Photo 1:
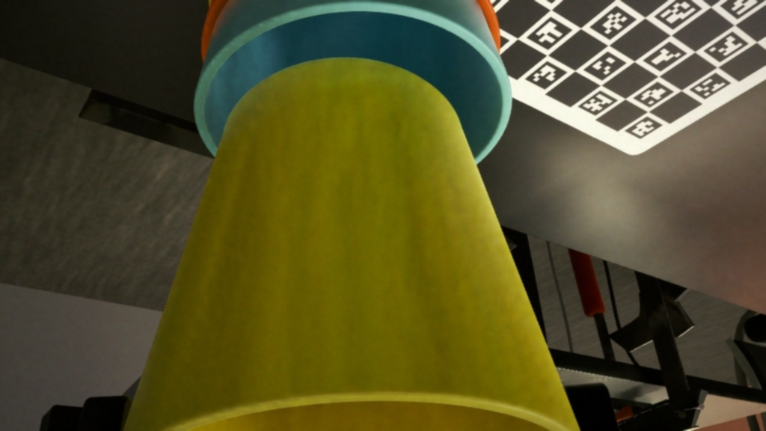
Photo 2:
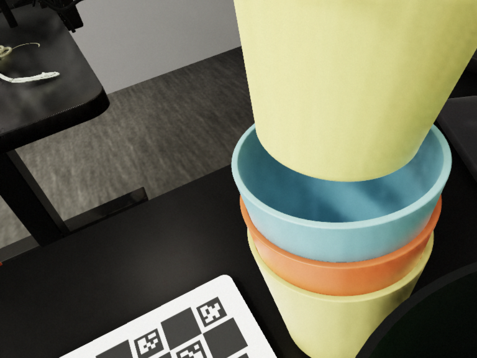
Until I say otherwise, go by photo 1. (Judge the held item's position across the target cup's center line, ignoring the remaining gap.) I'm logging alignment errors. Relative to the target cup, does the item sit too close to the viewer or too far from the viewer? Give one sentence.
It sits too far from the viewer.

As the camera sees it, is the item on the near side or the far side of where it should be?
the far side

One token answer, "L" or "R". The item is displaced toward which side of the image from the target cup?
L

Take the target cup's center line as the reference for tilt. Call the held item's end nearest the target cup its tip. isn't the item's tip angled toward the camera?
no
